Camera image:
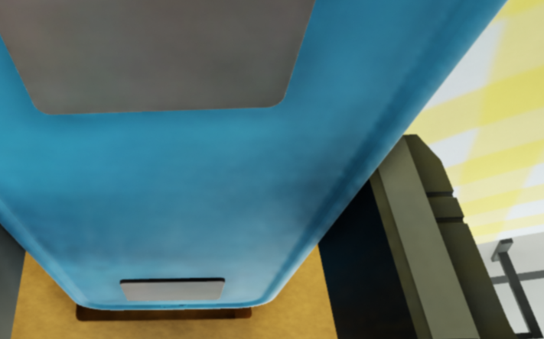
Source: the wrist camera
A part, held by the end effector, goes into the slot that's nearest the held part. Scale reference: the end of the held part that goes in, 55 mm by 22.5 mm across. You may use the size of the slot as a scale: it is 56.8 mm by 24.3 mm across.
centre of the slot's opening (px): (167, 281)
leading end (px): (173, 274)
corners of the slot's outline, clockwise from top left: (79, 243), (243, 248), (252, 318), (75, 321)
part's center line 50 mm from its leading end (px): (168, 186)
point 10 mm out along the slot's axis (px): (174, 273)
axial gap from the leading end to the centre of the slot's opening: 8.2 mm
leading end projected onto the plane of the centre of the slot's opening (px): (167, 280)
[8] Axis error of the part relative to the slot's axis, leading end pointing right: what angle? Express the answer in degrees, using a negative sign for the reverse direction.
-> +16
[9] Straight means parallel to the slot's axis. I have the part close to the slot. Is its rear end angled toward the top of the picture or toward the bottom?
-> Top
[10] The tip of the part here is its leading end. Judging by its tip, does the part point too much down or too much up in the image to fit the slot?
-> down
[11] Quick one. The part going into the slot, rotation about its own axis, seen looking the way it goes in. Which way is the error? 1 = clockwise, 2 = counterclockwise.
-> 1
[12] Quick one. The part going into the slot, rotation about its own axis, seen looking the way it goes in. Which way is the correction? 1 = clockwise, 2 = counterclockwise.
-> 2
